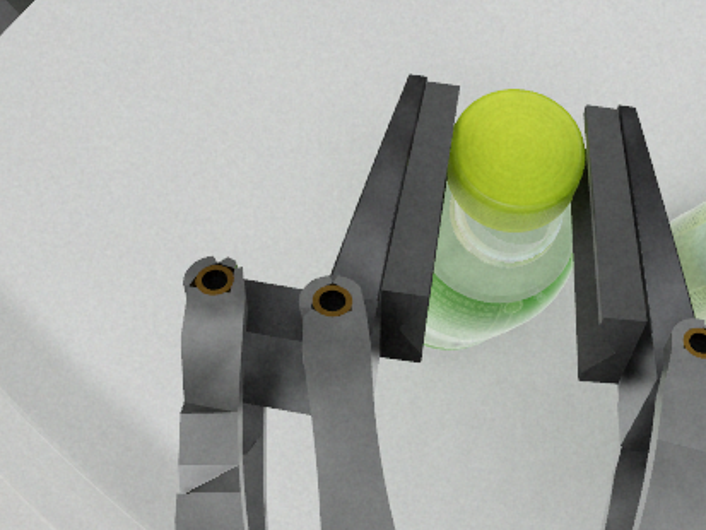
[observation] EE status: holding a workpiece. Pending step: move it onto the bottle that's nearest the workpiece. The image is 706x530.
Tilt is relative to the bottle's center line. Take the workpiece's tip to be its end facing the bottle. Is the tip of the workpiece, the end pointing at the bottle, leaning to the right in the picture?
Yes
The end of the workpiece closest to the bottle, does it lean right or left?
It leans right.
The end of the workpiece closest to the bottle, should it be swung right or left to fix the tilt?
It should be swung left.
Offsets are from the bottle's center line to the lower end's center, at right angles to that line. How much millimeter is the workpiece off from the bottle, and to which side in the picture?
6.5 mm to the left
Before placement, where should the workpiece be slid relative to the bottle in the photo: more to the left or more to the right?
It should be slid more to the right.
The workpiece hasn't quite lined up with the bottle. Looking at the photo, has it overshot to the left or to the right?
It has overshot to the left.
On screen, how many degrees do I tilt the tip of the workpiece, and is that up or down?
6°, up
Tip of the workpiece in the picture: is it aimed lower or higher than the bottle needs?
lower
